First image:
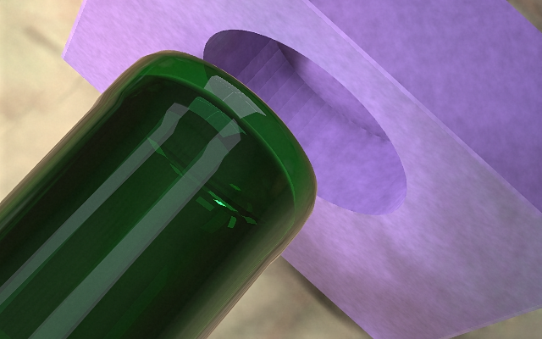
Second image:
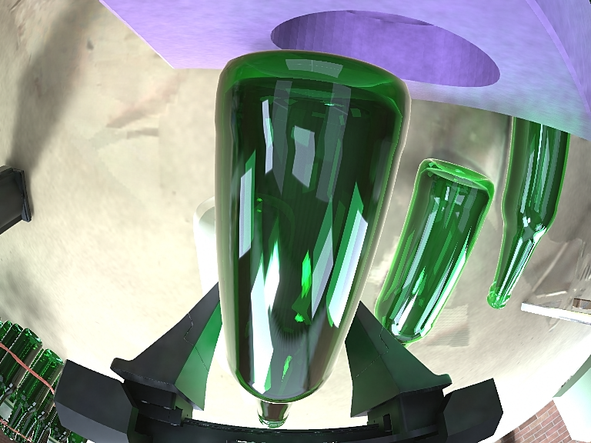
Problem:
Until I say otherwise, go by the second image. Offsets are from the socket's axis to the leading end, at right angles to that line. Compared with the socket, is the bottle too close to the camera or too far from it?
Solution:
Too far
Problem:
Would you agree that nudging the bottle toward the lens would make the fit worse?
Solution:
No
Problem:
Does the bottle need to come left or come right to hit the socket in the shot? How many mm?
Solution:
Right, 21.0 mm
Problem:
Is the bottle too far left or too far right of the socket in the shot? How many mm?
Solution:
Left, 21.0 mm
